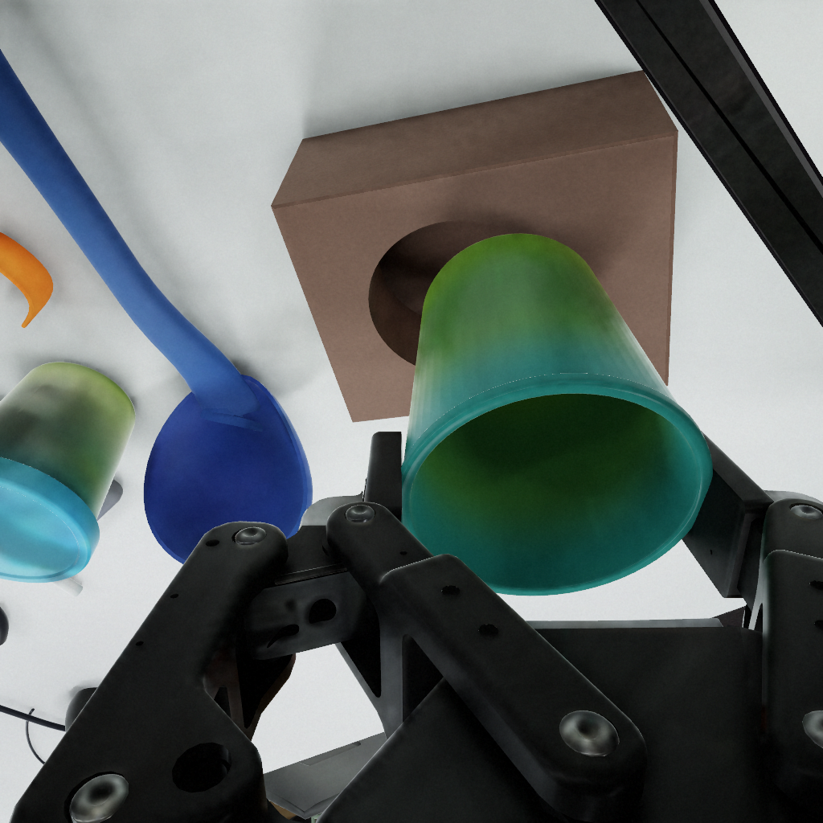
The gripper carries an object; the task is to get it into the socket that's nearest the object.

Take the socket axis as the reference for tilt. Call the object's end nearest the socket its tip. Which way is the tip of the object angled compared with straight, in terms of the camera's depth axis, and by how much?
Away from the camera, 2°

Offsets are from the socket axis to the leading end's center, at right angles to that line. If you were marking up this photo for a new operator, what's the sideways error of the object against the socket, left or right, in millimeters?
Right, 15 mm

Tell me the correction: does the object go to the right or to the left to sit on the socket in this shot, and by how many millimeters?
To the left, 15 millimeters

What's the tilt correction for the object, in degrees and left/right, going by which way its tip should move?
5° right

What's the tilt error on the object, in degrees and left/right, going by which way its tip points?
5° left

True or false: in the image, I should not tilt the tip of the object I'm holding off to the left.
True

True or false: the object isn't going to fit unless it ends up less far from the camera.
False

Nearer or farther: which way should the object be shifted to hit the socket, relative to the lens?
Farther

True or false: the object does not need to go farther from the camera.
False
